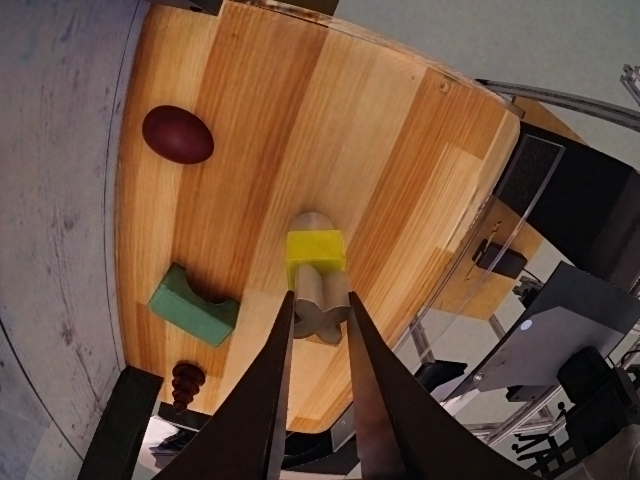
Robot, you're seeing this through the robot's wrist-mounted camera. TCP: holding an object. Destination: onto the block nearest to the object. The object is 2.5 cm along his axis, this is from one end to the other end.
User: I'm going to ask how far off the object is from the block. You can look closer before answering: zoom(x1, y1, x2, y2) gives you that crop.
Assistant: zoom(270, 230, 370, 330)
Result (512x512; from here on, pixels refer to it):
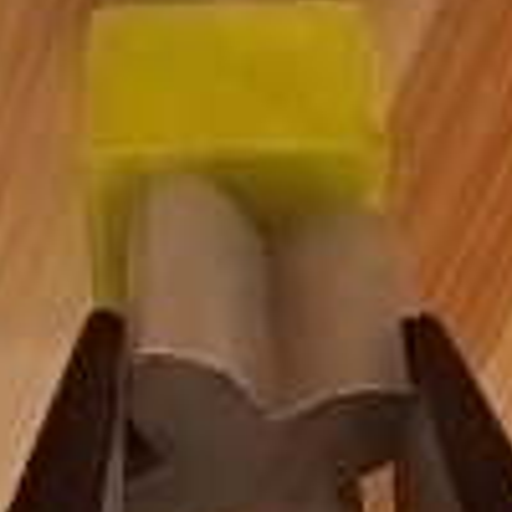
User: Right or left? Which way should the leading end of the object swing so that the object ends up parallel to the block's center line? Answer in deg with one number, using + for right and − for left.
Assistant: 0
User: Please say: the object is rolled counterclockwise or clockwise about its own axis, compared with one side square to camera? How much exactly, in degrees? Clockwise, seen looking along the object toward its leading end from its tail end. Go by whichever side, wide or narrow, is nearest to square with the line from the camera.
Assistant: 17° clockwise
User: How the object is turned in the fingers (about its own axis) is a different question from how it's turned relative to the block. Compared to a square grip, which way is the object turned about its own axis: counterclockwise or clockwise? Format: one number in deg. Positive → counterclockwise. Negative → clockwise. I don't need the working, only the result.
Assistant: -12
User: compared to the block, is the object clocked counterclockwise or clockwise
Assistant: clockwise
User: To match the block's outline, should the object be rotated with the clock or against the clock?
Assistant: against
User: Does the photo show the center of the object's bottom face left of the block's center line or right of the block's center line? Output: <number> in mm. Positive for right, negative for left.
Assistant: 0.4
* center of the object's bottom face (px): (242, 292)
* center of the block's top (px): (236, 276)
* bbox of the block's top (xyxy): [78, 142, 386, 395]
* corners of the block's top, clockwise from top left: (78, 153), (386, 142), (379, 384), (102, 395)
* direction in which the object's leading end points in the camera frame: [-0.04, -0.50, 0.87]
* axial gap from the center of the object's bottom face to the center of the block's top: 3.1 mm
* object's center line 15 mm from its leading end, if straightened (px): (247, 398)
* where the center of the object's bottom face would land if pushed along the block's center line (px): (241, 272)
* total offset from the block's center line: 0.6 mm
